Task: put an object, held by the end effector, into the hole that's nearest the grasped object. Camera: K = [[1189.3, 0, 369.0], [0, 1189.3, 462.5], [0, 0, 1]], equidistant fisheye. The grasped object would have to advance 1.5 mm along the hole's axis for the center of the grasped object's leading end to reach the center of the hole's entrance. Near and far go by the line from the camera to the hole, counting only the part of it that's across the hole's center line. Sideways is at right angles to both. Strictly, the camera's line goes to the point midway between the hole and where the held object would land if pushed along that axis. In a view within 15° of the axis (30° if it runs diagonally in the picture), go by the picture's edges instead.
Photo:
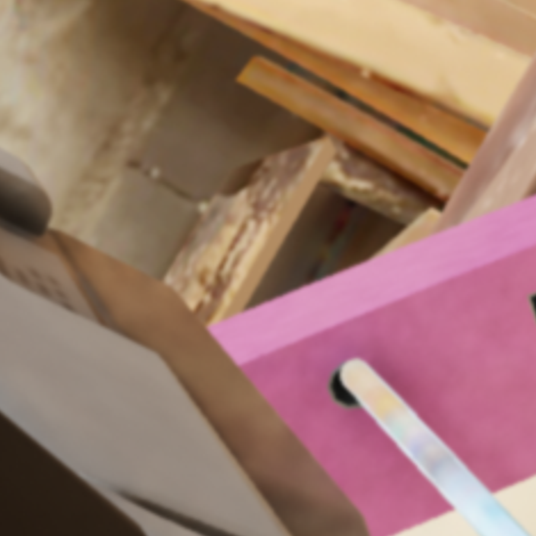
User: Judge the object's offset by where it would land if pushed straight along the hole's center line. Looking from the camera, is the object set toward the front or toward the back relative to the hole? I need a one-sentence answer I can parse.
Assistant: It is set toward the front.
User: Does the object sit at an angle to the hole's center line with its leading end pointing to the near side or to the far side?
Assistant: near side
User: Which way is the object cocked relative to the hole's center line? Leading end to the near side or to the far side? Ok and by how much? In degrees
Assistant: near side, 11°
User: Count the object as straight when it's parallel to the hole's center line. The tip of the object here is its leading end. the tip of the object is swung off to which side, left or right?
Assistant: left
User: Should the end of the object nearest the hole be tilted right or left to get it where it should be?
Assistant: right
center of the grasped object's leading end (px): (351, 370)
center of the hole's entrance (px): (353, 384)
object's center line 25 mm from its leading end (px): (394, 416)
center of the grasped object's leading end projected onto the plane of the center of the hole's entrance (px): (350, 368)
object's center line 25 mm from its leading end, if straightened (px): (371, 403)
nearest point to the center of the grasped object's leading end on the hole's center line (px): (354, 386)
